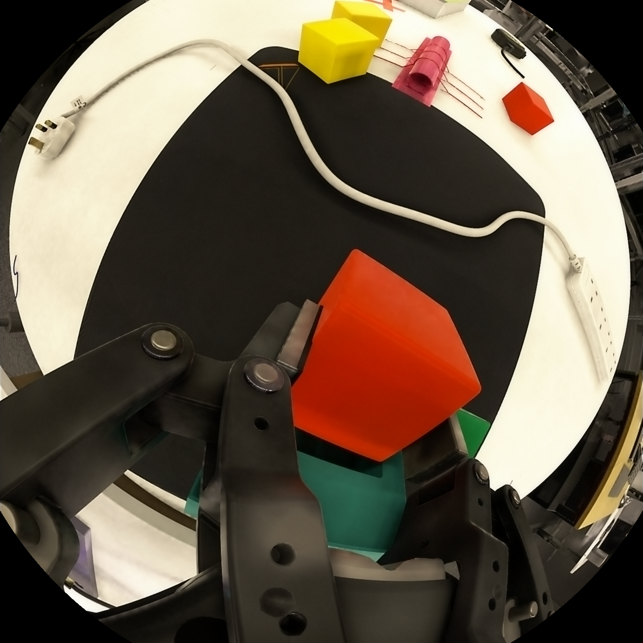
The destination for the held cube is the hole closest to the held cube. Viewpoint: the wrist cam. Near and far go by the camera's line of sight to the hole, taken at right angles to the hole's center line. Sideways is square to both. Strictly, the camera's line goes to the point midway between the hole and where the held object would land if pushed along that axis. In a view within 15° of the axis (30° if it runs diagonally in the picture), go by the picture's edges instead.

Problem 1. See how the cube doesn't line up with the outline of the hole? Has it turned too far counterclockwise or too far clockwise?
clockwise
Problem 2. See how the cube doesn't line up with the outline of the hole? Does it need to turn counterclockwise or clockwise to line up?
counterclockwise
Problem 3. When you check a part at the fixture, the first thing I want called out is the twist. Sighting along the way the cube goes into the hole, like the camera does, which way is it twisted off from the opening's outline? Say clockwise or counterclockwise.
clockwise
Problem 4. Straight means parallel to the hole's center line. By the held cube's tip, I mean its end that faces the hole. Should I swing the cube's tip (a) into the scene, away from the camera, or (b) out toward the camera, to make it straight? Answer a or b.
b
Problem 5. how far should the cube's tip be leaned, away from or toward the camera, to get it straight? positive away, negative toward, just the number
-3°
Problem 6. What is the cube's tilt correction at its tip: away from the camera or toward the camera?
The tip needs 3° toward the camera.
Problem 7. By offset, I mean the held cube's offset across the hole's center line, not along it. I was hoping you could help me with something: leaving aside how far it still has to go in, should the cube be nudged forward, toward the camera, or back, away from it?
forward
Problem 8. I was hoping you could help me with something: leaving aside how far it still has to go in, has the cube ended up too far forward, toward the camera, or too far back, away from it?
back
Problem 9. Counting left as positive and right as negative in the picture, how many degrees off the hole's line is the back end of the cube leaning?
-3°
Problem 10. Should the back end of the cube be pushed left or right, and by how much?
Left, 3°
